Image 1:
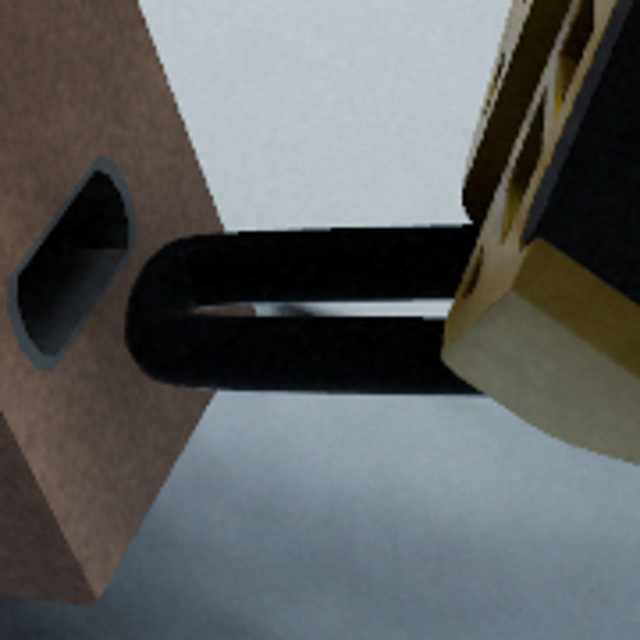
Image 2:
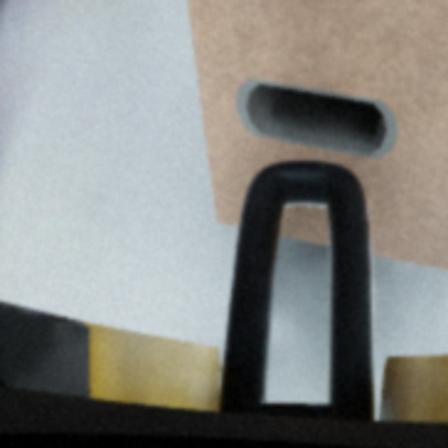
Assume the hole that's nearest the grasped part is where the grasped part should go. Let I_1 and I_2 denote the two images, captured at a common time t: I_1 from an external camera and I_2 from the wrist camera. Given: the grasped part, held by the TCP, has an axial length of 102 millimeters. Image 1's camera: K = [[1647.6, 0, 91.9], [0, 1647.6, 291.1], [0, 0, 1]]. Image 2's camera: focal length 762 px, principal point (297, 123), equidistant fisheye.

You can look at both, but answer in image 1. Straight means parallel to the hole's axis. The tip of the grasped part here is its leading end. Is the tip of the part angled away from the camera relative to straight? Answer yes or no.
no
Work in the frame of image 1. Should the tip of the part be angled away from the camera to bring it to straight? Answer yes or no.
yes
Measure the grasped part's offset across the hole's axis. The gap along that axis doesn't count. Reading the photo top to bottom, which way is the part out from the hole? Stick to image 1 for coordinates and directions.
Toward the bottom
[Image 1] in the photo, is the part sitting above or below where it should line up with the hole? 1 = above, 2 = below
2
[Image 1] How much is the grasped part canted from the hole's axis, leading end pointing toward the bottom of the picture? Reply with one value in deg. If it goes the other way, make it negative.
1
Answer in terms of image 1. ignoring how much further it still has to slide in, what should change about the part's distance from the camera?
make it closer
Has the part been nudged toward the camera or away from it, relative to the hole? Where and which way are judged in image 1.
Away from it
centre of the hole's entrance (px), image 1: (76, 261)
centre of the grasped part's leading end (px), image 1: (129, 310)
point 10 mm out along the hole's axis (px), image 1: (158, 261)
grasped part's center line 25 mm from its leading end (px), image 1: (370, 309)
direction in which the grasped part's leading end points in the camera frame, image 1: [-0.96, 0.01, 0.29]
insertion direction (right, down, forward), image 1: [-0.84, -0.01, 0.55]
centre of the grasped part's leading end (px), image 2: (307, 166)
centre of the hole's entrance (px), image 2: (315, 119)
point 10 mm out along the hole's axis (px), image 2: (297, 163)
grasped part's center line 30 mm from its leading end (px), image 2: (298, 345)
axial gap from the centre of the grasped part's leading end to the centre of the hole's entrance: 4 mm
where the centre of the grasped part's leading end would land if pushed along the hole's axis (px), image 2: (313, 148)
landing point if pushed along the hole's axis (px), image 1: (96, 310)
